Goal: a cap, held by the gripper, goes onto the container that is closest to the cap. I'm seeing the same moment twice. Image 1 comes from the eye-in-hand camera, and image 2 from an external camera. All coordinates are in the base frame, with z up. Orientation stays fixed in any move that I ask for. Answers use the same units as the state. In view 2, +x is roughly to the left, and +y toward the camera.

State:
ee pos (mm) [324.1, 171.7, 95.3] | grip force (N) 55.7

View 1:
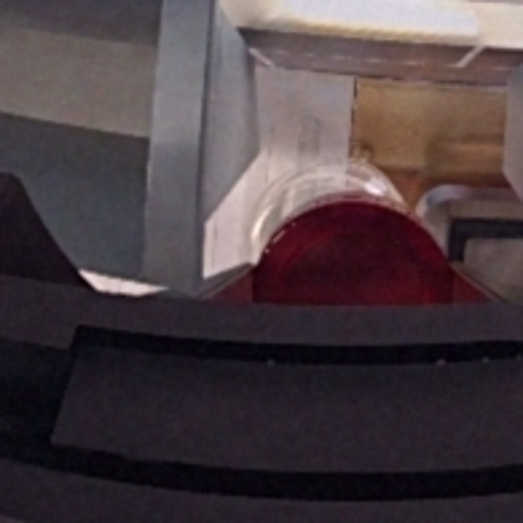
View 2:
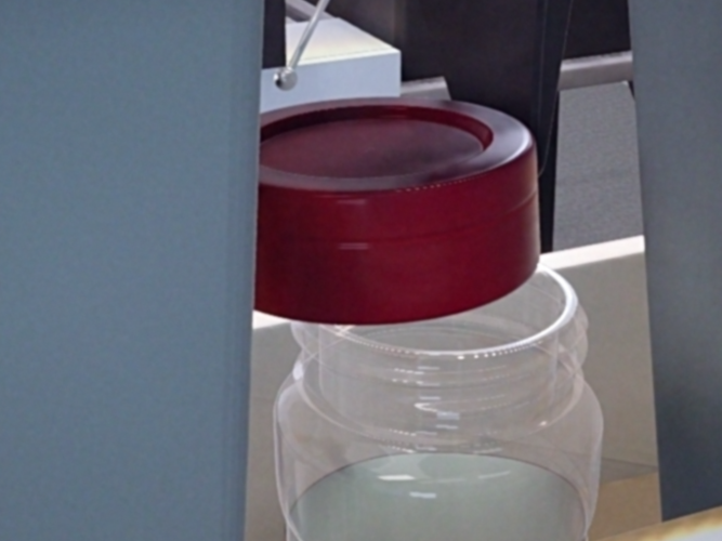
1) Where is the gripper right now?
[324.1, 171.7, 95.3]
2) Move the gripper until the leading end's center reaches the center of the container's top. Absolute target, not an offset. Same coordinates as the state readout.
[315.2, 174.5, 91.2]
